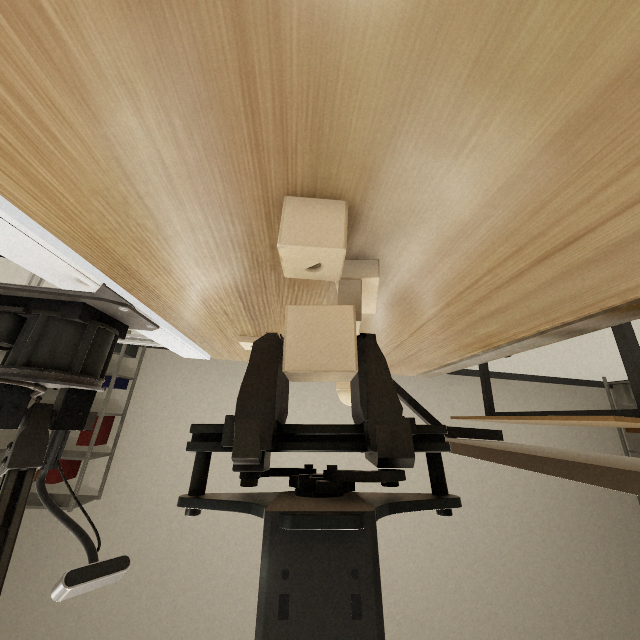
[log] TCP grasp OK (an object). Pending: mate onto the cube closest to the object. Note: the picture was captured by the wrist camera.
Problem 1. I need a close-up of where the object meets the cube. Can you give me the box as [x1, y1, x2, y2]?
[230, 220, 440, 430]
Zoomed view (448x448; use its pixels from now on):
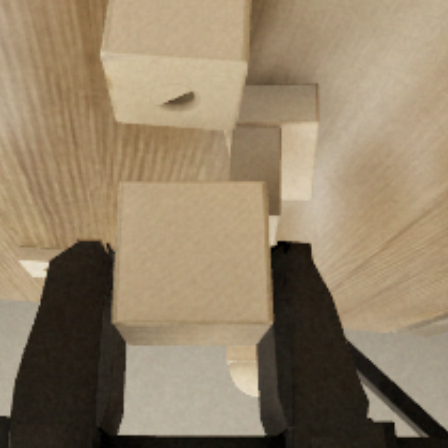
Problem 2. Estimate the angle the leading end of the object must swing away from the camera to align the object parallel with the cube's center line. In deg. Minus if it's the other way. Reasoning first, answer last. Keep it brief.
If it were straight, the object would be seen about 69° from end-on
It's seen about 69° from end-on
Its rear end leans 69 - 69 = 0°
=> 0
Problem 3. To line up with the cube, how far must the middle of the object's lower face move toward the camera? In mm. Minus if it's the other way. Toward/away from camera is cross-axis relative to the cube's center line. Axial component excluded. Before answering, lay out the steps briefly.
Leading end at (193, 206), cube at (174, 98)
Gap along the axis ≈ 23.7 mm
Pushed straight on, it lands at (199, 116)
Its miss has a component of 15.7 px away from the camera
Scale that way ≈ 2.17 px/mm
Offset = 15.7 / 2.17 = 7.2 mm
=> 7.2
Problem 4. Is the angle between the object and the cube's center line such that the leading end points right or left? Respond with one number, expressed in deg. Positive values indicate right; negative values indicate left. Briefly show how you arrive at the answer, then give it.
Leading end at (193, 206)
20 mm back along its center line: (193, 291)
If it were straight, that would be at (187, 291)
The difference has a component of 6.3 px right
At about 4.57 px/mm, that's 6.3 / 4.57 = 1.4 mm
Its rear end leans asin(1.4 / 20) = 4° that way, so its leading end points left
=> -4
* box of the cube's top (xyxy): [99, 54, 249, 133]
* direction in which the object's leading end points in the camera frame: [0.00, -0.94, 0.35]
